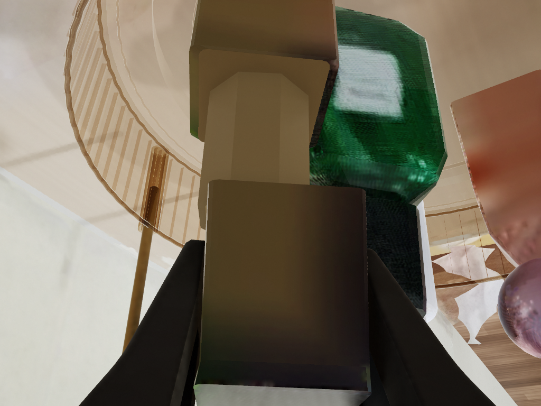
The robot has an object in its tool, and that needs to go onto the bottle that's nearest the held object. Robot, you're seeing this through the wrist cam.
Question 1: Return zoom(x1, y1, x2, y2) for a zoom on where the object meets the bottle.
zoom(140, 76, 470, 406)
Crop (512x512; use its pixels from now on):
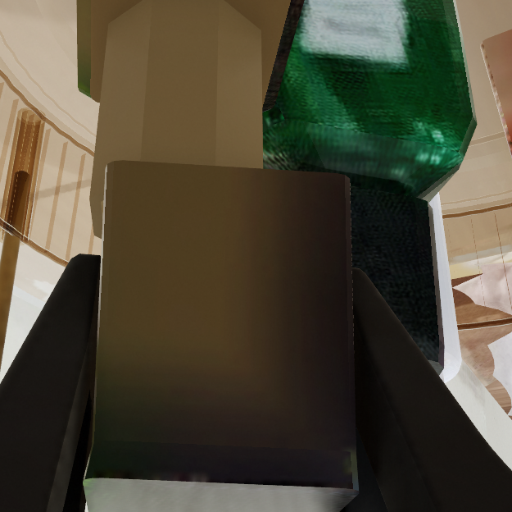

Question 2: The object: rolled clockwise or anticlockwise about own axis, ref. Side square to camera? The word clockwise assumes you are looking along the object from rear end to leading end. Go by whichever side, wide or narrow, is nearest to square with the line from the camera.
clockwise

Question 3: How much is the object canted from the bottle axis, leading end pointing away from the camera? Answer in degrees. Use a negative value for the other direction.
-2.9

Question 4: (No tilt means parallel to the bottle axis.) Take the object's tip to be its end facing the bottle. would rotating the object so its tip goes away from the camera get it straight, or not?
yes

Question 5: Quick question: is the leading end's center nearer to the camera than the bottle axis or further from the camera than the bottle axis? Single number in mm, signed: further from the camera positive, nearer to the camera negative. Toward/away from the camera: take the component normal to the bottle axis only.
-3

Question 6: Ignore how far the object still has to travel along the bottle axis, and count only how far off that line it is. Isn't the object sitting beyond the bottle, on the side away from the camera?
No

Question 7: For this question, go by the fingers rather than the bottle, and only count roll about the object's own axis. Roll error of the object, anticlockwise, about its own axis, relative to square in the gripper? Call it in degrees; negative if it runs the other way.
+0.4

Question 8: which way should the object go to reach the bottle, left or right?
left

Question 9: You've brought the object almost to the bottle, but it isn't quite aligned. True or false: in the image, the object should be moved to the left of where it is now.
True

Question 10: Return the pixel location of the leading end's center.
[217, 231]

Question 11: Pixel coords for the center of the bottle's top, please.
[175, 220]

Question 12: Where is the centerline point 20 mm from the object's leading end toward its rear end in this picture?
[214, 387]

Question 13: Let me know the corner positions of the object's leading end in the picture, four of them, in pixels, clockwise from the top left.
[104, 159], [354, 174], [305, 287], [109, 277]

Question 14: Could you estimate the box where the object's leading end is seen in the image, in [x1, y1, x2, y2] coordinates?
[104, 159, 354, 287]

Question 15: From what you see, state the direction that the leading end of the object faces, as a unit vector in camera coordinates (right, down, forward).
[0.03, -0.87, 0.49]

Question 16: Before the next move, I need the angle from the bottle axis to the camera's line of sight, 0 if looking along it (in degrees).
59.1

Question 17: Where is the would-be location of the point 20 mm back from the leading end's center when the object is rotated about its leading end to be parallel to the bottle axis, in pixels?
[214, 384]

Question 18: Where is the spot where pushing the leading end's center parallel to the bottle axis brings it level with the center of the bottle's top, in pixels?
[218, 210]
